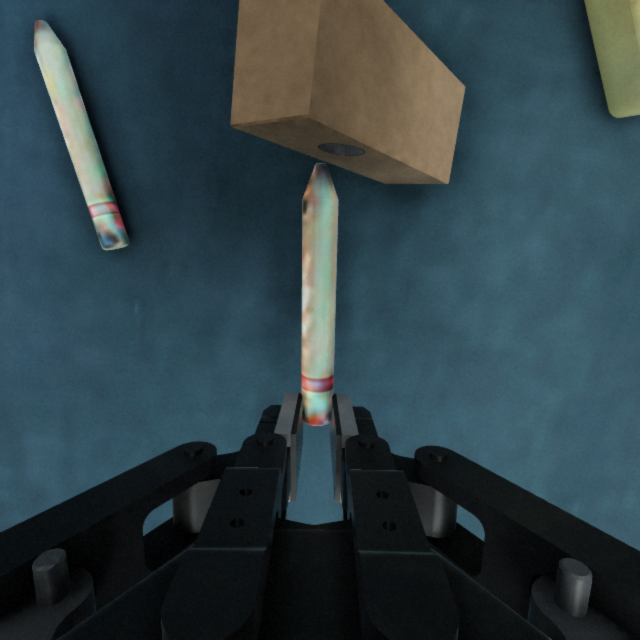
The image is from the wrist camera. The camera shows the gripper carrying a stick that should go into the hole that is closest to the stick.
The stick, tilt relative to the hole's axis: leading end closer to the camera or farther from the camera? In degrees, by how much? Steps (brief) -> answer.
If it were straight, the stick would be seen about 80° from end-on
It's seen about 83° from end-on
Its tail end leans 83 - 80 = 3° farther from the camera, so its leading end points closer to the camera
Answer: 3° closer
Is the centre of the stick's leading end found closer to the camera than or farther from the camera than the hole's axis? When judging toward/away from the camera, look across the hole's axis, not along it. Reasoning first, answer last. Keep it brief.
Leading end at [321, 163], hole at [341, 149]
Gap along the axis ≈ 3.9 mm
Pushed straight in, it lands at [322, 150]
Its miss has a component of 3.2 px farther from the camera
Scale that way ≈ 0.71 px/mm
Offset = 3.2 / 0.71 = 4.5 mm
Answer: farther
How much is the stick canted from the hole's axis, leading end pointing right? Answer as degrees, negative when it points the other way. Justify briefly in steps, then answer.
Leading end at [321, 163]
50 mm back along its center line: [318, 313]
If it were straight, that would be at [303, 314]
The difference has a component of 14.6 px right
At about 2.84 px/mm, that's 14.6 / 2.84 = 5.1 mm
Its tail end leans asin(5.1 / 50) = 6° that way, so its leading end points left
Answer: -6
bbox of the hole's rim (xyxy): [319, 143, 363, 155]
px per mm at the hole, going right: 3.2
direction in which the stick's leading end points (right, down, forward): [0.02, -0.97, -0.25]
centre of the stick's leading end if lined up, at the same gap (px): [339, 163]
